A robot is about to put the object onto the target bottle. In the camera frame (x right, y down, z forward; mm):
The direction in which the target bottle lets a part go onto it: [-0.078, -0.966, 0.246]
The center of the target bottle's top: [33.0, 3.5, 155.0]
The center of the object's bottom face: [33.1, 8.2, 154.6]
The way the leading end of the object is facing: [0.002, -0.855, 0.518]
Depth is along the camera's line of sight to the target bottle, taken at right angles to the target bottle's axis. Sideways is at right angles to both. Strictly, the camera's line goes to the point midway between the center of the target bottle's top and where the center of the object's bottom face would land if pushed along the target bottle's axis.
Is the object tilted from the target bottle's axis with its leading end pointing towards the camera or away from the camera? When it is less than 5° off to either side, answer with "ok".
Away

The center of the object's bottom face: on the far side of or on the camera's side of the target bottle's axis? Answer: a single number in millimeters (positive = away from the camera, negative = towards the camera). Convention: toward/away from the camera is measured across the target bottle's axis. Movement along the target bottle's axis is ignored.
1

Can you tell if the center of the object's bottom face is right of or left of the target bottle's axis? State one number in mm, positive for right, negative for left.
-1

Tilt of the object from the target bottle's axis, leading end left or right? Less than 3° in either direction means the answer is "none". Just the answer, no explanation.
none
